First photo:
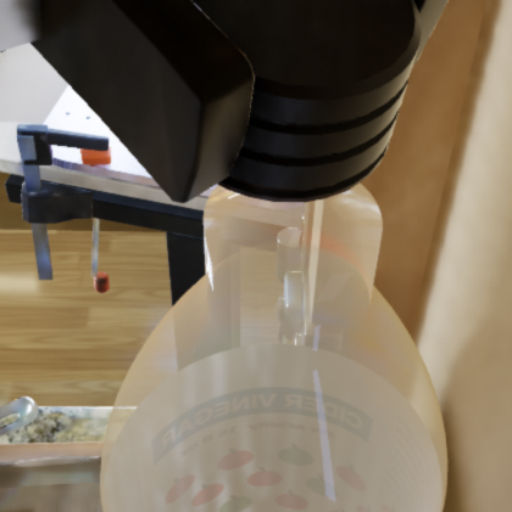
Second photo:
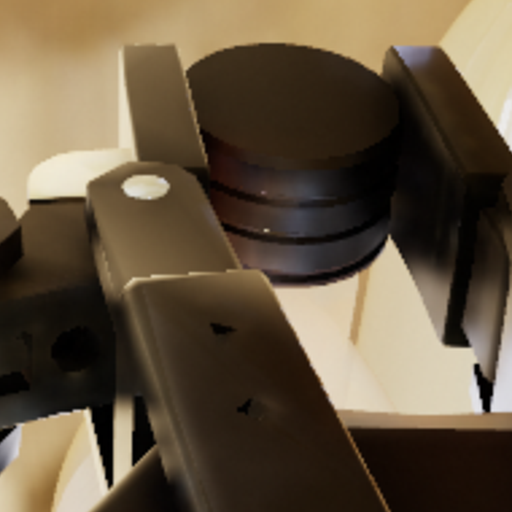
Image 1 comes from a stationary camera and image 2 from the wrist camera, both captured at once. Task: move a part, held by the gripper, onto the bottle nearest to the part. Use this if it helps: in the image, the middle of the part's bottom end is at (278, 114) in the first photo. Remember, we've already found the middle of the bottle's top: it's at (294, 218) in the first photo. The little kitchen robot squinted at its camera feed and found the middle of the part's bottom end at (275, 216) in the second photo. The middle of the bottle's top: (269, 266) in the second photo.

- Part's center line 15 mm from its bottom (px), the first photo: (292, 25)
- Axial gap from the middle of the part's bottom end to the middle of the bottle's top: 15 mm
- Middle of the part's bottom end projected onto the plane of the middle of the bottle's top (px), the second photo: (266, 292)
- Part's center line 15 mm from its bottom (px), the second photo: (284, 122)
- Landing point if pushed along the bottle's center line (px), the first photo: (275, 196)
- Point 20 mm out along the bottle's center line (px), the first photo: (301, 106)
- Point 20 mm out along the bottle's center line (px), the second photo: (281, 164)
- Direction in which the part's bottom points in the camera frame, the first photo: [-0.22, 0.57, 0.79]
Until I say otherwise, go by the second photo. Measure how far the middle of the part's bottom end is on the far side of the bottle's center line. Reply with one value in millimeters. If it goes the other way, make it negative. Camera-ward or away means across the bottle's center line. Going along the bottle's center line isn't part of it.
-5
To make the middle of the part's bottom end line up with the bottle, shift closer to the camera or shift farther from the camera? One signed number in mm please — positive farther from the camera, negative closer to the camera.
5
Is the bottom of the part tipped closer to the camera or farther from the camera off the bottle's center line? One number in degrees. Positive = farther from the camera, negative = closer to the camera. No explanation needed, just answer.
-8
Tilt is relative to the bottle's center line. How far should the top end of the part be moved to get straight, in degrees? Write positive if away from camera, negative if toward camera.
-8°
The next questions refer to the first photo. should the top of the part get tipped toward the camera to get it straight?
no
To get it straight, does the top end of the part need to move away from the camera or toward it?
Away
